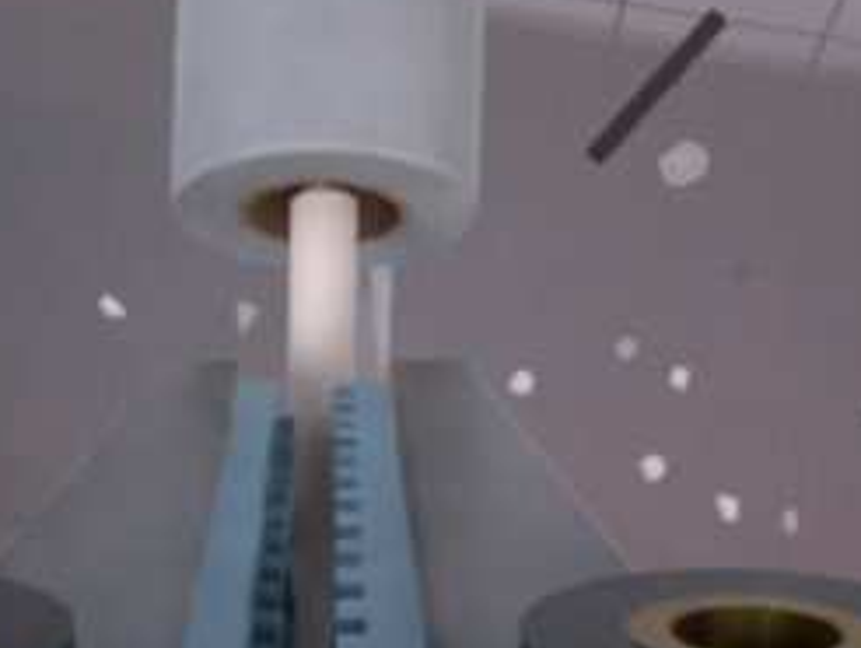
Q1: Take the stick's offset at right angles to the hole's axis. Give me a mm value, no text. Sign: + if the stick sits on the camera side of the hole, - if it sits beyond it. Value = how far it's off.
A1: 4
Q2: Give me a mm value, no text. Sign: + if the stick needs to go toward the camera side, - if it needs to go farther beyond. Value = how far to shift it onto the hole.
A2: -4
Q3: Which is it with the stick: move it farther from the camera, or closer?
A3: Move it farther from the camera, 4 mm.
